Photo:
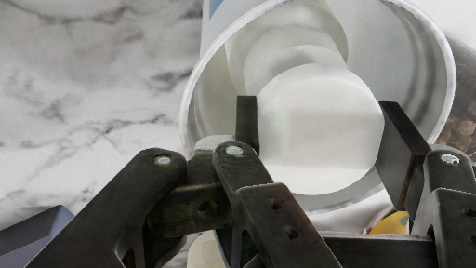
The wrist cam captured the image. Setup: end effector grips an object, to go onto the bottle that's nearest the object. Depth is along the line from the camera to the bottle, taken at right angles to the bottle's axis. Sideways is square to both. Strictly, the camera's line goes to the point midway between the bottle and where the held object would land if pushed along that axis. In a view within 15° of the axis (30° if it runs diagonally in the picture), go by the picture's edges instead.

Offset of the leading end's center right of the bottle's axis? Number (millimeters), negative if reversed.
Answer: 0

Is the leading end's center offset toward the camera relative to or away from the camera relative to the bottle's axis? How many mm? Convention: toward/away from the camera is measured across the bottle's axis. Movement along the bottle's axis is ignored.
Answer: 3 mm away

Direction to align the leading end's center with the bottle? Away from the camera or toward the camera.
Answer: Toward

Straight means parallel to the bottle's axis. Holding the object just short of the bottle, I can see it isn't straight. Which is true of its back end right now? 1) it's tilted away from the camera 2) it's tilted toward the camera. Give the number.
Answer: 2

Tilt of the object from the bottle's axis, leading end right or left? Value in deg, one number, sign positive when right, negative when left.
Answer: 1

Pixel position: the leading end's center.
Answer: (312, 123)

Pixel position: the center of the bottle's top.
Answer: (299, 91)

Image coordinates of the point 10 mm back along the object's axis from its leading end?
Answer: (316, 136)

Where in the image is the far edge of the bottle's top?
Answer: (313, 128)

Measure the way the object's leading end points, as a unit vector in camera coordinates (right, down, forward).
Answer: [-0.02, -0.47, 0.88]

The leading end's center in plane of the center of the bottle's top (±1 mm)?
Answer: No

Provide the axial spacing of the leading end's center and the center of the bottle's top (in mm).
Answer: 18

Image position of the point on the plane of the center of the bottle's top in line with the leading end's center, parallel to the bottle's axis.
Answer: (302, 96)

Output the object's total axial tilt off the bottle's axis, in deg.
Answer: 12
